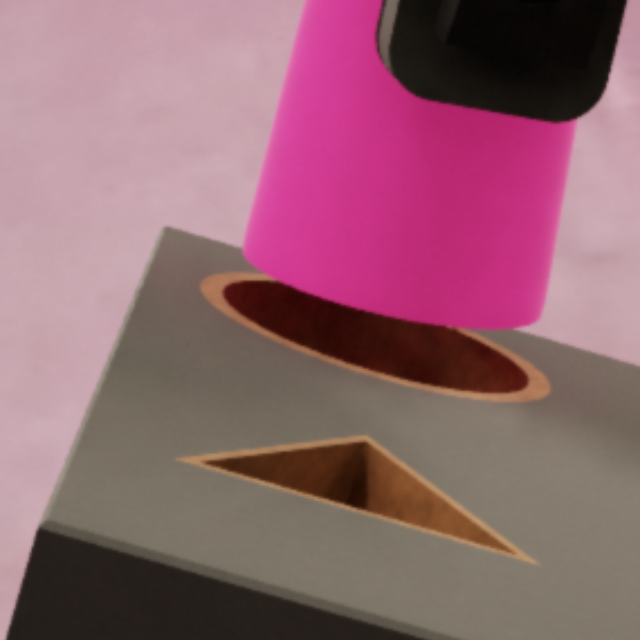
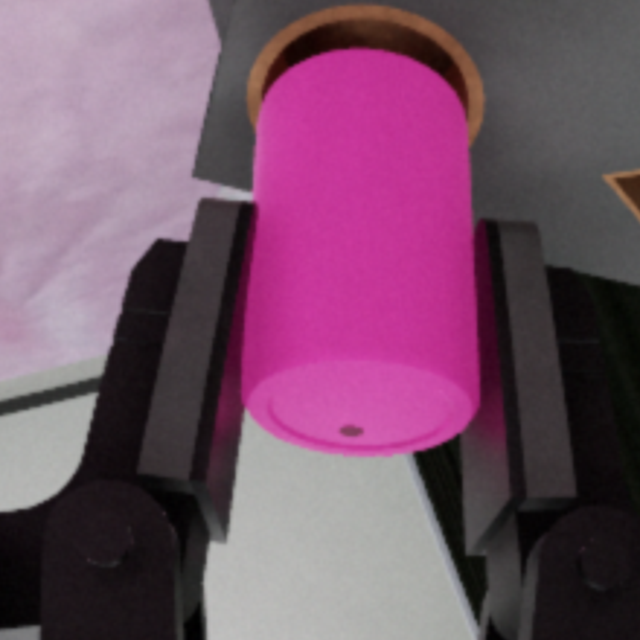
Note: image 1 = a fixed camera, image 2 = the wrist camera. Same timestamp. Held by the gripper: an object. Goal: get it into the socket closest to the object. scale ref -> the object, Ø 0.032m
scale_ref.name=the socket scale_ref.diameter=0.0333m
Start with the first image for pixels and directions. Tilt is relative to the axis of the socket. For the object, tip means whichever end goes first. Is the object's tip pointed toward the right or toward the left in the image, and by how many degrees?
Toward the right, 4.3°
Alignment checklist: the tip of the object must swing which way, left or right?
left
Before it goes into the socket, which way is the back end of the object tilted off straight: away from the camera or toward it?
The back end is tilted 1.7° toward the camera.
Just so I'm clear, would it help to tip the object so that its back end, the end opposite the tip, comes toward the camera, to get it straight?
No
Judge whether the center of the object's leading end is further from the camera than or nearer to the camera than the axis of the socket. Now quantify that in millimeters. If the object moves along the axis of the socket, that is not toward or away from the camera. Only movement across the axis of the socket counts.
0.2 mm further
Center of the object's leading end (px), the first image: [392, 280]
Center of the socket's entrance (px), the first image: [376, 335]
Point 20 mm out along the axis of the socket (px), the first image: [432, 151]
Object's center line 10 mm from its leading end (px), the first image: [413, 187]
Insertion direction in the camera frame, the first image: [-0.29, 0.93, 0.22]
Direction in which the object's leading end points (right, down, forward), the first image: [-0.22, 0.94, 0.25]
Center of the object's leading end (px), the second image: [362, 131]
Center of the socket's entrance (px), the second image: [365, 108]
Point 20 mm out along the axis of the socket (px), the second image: [360, 193]
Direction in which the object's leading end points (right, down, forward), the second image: [0.01, -0.71, 0.70]
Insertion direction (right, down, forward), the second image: [0.02, -0.65, 0.76]
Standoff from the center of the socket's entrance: 6.0 mm
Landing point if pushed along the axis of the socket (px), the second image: [363, 108]
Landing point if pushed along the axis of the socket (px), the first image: [376, 335]
